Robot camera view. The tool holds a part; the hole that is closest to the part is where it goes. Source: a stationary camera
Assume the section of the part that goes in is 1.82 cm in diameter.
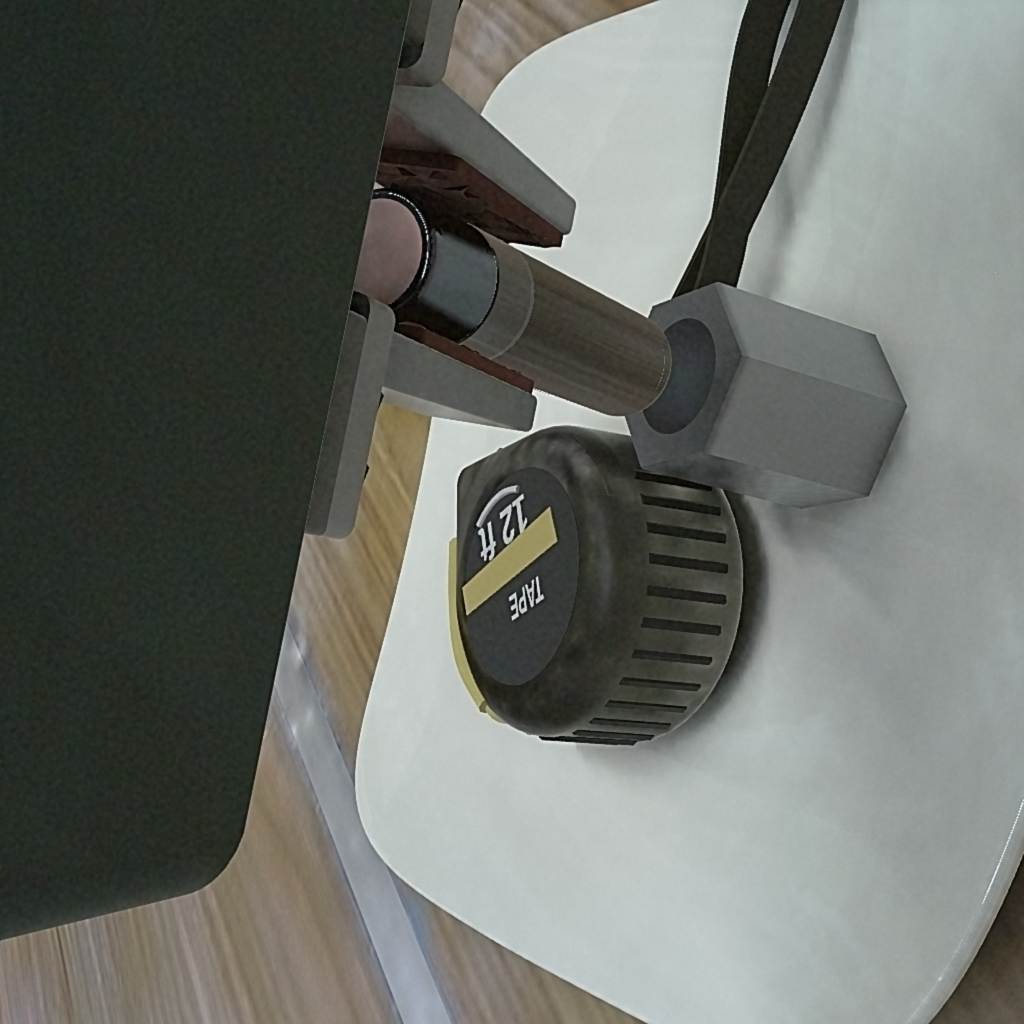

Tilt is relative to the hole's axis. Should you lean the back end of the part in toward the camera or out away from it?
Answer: away
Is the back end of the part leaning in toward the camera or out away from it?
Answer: toward
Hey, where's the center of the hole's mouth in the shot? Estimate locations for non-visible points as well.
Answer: (677, 376)
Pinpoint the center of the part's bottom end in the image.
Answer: (626, 366)
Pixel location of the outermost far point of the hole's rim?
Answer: (644, 366)
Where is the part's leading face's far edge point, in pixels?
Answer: (583, 351)
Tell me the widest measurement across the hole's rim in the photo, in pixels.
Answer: 119 px
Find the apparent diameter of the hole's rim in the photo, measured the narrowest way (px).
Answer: 69 px
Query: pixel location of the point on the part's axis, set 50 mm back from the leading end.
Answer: (478, 300)
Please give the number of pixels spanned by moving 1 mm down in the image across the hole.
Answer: 5.7
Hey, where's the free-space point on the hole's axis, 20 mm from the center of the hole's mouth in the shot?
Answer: (585, 349)
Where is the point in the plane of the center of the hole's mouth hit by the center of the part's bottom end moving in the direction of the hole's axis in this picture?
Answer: (676, 380)
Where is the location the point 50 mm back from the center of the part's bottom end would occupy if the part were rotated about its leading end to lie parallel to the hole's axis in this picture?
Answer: (372, 292)
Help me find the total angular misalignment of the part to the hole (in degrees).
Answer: 28.1°
